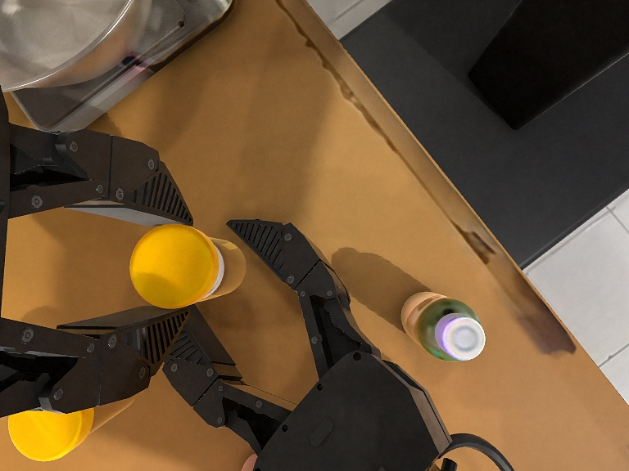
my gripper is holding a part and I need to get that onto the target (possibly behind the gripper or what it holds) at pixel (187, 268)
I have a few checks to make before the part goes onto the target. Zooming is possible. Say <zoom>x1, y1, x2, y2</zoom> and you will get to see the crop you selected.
<zoom>110, 220, 240, 350</zoom>
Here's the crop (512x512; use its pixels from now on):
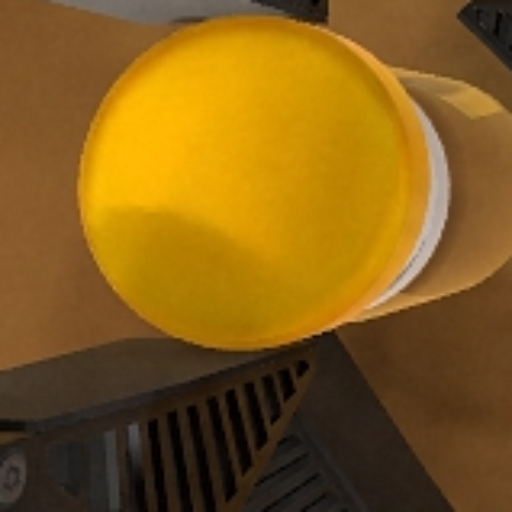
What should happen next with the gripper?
Tilt the part's back end 2° farther from the camera, pivoting on its leading end. Shift the part 1.8 mm down in the image. Then push it straight on.
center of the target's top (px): [307, 191]
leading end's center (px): [274, 180]
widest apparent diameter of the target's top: 262 px
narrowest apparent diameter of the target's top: 250 px
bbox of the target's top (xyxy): [182, 64, 433, 320]
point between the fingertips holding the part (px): [234, 179]
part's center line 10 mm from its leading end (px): [246, 180]
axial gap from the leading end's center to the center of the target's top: 13.1 mm
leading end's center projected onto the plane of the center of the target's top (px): [310, 179]
